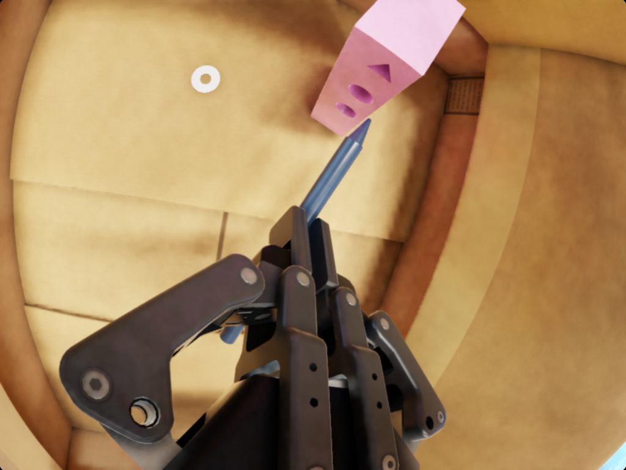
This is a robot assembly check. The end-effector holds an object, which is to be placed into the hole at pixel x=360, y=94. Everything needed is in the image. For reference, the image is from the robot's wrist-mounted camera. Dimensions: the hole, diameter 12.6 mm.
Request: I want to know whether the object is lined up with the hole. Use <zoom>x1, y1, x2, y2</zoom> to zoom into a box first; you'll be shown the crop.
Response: <zoom>280, 40, 430, 190</zoom>
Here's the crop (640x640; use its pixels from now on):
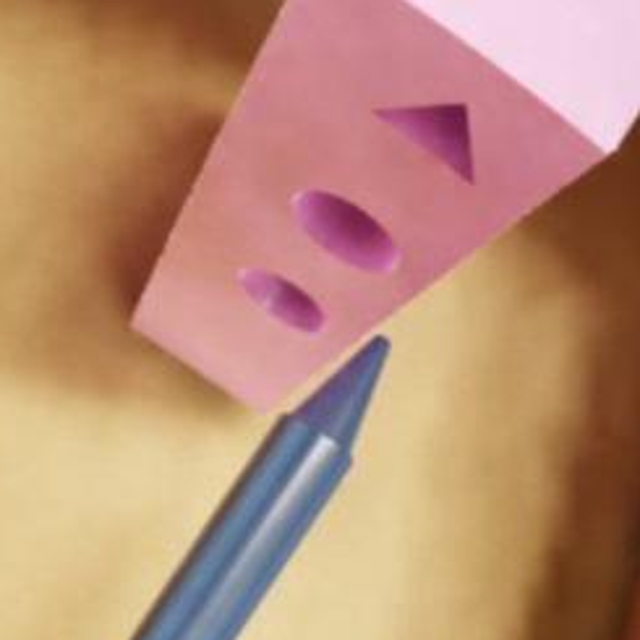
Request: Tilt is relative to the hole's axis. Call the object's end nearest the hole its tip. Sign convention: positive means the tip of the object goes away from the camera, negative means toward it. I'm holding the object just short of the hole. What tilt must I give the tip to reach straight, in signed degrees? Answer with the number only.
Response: 6
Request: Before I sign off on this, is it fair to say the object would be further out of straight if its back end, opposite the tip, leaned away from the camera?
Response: Yes
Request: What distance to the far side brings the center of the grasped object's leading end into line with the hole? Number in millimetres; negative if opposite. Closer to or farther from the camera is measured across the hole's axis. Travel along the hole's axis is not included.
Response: -12
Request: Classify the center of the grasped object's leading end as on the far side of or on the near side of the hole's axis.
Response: far side
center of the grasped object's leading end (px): (384, 338)
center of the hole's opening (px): (344, 232)
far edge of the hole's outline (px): (332, 254)
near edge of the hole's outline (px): (359, 207)
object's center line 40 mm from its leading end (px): (189, 629)
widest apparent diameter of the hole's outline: 124 px
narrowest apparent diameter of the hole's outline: 54 px
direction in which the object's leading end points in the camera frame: [0.55, -0.82, -0.17]
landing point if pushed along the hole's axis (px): (395, 322)
